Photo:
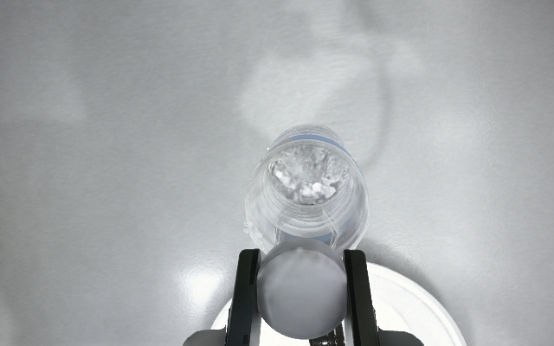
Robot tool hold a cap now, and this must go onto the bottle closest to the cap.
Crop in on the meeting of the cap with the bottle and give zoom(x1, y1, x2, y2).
zoom(210, 166, 390, 346)
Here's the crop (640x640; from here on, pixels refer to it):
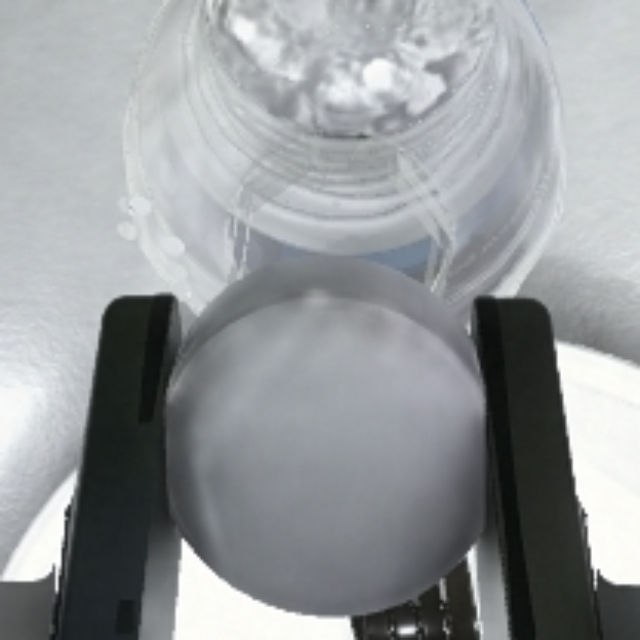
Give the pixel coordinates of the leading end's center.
[328, 404]
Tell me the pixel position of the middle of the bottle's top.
[337, 267]
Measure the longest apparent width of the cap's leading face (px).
321
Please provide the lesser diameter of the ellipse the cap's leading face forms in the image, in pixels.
300
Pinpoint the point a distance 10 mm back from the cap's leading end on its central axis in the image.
[327, 452]
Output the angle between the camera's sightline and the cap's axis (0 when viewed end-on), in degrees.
23
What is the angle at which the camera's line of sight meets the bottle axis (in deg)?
19
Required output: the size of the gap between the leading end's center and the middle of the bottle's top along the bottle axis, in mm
19
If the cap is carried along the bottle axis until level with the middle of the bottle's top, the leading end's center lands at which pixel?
[332, 328]
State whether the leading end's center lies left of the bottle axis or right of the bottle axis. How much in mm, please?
0 mm
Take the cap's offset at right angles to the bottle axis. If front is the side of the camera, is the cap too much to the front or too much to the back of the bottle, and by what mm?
Too much to the back, 7 mm.
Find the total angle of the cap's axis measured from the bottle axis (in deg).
1
